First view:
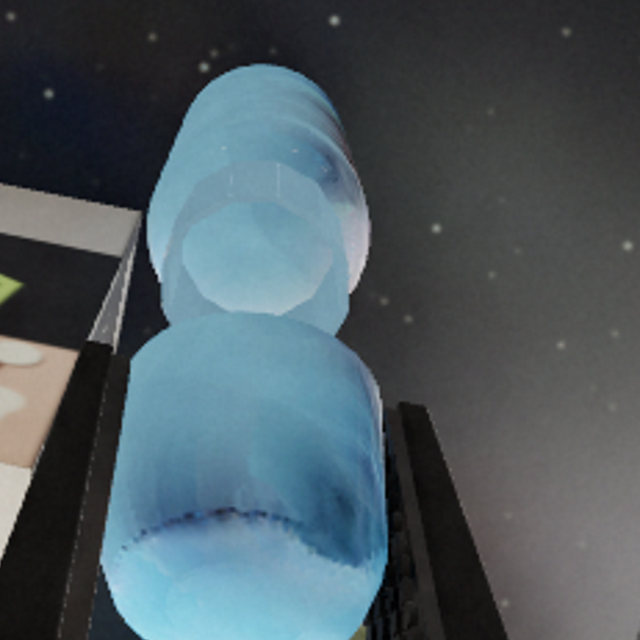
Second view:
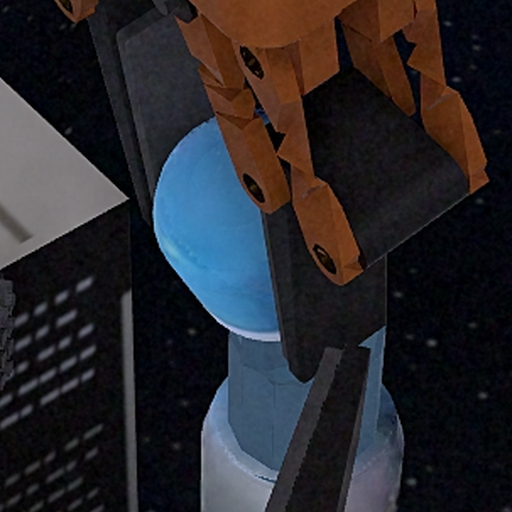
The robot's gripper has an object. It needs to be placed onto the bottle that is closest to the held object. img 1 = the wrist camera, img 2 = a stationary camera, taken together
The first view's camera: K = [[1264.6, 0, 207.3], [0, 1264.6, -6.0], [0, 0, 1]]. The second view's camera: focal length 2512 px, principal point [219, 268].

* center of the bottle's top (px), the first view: [255, 287]
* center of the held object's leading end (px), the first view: [249, 408]
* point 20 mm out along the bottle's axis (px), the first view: [253, 326]
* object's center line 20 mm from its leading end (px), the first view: [242, 524]
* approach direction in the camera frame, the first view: [0.05, -0.07, 1.00]
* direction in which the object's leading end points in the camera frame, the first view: [0.08, -0.50, 0.86]
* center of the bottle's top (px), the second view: [307, 328]
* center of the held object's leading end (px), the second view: [283, 250]
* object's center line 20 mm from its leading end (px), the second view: [254, 209]
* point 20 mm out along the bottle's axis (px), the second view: [310, 263]
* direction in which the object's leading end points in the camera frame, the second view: [0.30, 0.39, 0.87]
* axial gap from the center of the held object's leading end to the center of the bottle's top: 30.6 mm
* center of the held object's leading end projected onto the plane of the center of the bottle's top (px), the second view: [280, 351]
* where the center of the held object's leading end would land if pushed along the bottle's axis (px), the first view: [253, 337]
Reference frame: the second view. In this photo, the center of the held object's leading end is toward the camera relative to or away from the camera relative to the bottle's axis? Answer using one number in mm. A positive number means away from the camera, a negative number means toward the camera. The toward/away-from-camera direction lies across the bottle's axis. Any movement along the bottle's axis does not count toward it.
-6.7
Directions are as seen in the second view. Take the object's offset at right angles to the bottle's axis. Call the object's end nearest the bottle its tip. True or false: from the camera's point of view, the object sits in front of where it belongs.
True
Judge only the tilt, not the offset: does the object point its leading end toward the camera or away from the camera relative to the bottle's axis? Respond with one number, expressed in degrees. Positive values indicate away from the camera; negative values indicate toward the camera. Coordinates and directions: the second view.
+20
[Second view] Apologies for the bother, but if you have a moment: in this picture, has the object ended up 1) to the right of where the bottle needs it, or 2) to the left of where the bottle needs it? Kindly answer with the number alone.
2
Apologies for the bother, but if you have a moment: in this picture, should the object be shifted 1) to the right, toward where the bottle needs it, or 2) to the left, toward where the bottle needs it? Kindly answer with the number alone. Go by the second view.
1
